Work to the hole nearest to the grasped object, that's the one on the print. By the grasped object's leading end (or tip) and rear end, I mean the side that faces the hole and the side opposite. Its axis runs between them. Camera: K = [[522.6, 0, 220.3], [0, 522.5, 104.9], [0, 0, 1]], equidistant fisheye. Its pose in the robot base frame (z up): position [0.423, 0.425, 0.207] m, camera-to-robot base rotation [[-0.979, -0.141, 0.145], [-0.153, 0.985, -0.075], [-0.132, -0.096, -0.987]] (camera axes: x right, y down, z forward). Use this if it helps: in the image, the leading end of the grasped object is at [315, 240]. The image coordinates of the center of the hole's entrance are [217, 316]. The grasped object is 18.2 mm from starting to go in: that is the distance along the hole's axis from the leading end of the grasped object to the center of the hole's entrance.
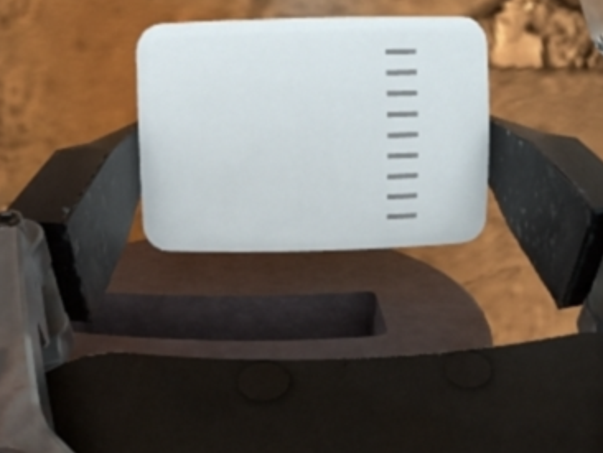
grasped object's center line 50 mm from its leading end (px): [312, 31]
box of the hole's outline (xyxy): [47, 290, 389, 335]
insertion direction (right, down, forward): [0.06, 0.99, 0.10]
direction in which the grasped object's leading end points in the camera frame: [0.03, 1.00, 0.03]
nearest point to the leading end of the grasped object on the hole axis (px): [212, 249]
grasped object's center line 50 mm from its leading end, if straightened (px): [308, 30]
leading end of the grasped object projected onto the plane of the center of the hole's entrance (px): [315, 306]
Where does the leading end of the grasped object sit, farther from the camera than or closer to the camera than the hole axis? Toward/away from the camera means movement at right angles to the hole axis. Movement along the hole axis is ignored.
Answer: farther
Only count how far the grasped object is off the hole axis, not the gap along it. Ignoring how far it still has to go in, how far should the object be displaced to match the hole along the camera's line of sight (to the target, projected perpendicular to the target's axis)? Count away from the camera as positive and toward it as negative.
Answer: -3 mm
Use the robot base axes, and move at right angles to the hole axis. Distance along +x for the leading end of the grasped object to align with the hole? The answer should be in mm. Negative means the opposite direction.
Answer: +24
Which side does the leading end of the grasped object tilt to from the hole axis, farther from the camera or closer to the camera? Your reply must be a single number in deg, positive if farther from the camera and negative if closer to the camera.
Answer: -4
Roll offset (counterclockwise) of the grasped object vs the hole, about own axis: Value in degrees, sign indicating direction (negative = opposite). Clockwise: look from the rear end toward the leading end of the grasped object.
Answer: +1
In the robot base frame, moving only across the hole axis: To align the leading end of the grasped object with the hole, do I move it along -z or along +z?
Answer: +z
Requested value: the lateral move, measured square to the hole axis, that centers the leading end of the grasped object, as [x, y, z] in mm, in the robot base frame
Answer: [23.9, 5.5, 4.6]
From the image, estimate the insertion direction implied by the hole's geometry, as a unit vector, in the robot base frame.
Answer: [-0.18, 0.96, -0.20]
